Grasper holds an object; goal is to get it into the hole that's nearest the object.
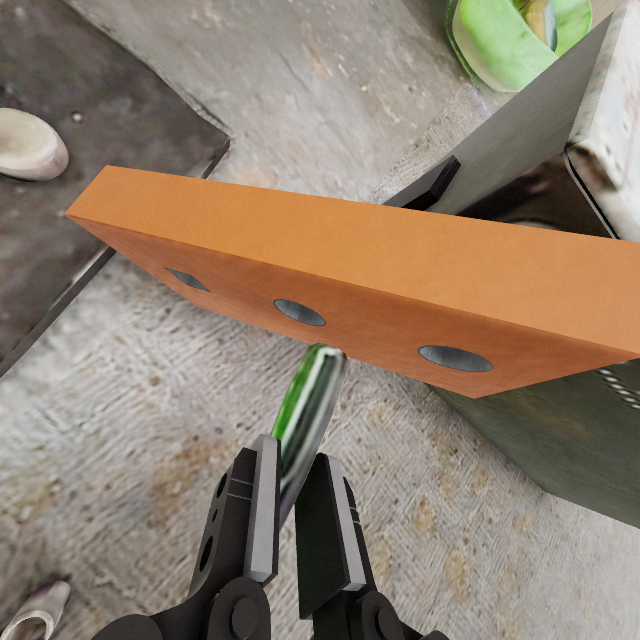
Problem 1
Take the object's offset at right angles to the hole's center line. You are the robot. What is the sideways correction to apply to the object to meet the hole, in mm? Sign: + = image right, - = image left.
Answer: -18.7 mm
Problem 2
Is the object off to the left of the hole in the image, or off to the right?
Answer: It's off to the right.
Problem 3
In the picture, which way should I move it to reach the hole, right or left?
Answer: left
